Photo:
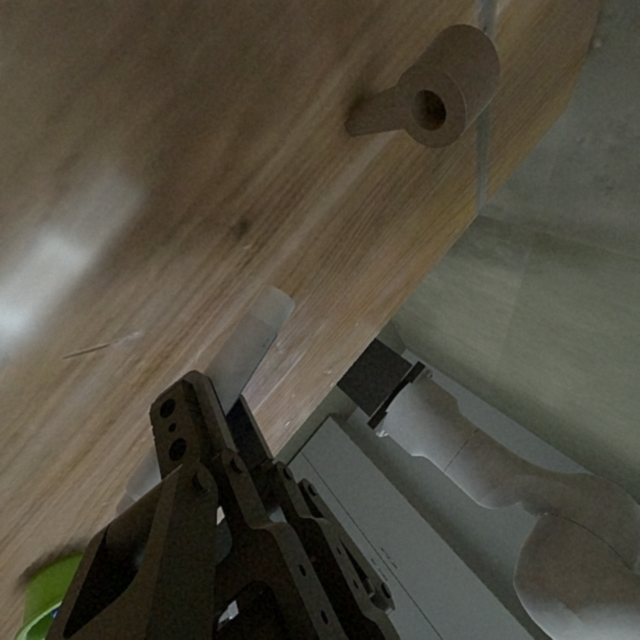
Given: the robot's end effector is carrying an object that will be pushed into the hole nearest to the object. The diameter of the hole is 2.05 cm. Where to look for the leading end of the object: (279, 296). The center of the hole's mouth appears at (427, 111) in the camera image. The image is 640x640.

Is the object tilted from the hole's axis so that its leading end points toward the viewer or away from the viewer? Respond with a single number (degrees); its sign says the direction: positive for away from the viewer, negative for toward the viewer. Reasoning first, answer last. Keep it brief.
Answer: If it were straight, the object would be seen about 89° from end-on
It's seen about 71° from end-on
Its rear end leans 89 - 71 = 18° toward the viewer, so its leading end points away from the viewer
=> 18

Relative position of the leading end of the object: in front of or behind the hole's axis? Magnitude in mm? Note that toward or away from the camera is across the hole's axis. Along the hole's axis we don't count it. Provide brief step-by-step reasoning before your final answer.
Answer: Leading end at (279, 296), hole at (427, 111)
Gap along the axis ≈ 120.6 mm
Pushed straight in, it lands at (435, 114)
Its miss has a component of 3.9 px toward the viewer
Scale that way ≈ 1.68 px/mm
Offset = 3.9 / 1.68 = 2.3 mm
=> 2.3 mm in front

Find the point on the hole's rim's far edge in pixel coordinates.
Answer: (417, 123)

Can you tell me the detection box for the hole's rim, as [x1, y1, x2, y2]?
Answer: [411, 90, 446, 130]

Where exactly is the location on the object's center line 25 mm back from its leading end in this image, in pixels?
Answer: (250, 339)

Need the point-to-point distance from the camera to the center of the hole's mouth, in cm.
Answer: 18.6 cm

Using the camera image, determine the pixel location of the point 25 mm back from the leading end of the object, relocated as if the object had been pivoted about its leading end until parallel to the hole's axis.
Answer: (245, 335)
